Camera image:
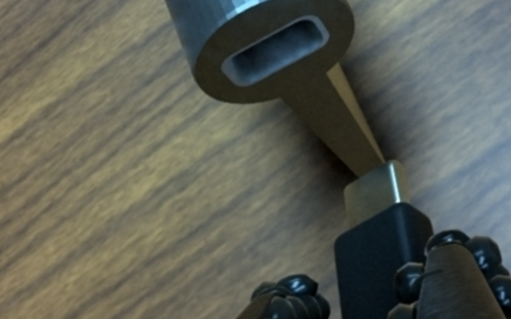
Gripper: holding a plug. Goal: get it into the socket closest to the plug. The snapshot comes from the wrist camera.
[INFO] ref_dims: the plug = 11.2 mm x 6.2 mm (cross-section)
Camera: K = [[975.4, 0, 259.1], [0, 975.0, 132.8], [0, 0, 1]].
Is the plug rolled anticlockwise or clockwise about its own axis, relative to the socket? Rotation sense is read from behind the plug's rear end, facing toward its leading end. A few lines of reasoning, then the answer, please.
Across its leading end, its midline runs from [345, 190] to [399, 158]
Matched to the socket, that would run from [340, 184] to [404, 163]
So it's rolled about 18° anticlockwise
Answer: Anticlockwise

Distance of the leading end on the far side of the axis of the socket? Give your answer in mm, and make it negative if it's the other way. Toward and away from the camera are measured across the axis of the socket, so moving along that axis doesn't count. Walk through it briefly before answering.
Leading end at [372, 174], socket at [275, 52]
Gap along the axis ≈ 17.8 mm
Pushed straight in, it lands at [319, 60]
Its miss has a component of 25.4 px further from the camera
Scale that way ≈ 4.39 px/mm
Offset = 25.4 / 4.39 = 5.8 mm
Answer: 5.8

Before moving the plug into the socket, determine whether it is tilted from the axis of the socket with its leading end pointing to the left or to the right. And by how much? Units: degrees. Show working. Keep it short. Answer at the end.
Leading end at [372, 174]
10 mm back along its center line: [383, 242]
If it were straight, that would be at [405, 246]
The difference has a component of 18.9 px to the left
At about 8.87 px/mm, that's 18.9 / 8.87 = 2.1 mm
Its rear end leans asin(2.1 / 10) = 12° that way, so its leading end points to the right
Answer: Right, 12°

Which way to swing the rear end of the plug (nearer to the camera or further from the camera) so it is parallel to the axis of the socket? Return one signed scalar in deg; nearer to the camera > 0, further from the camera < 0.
-14

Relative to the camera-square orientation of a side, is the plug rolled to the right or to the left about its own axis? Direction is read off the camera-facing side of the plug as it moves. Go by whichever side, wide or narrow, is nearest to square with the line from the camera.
Left

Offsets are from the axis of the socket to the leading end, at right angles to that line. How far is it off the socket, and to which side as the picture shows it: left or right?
4.6 mm to the right

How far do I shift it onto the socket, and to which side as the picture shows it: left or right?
4.6 mm to the left
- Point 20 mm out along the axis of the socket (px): [333, 186]
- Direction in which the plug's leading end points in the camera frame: [-0.05, -0.74, 0.67]
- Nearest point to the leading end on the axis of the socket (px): [326, 170]
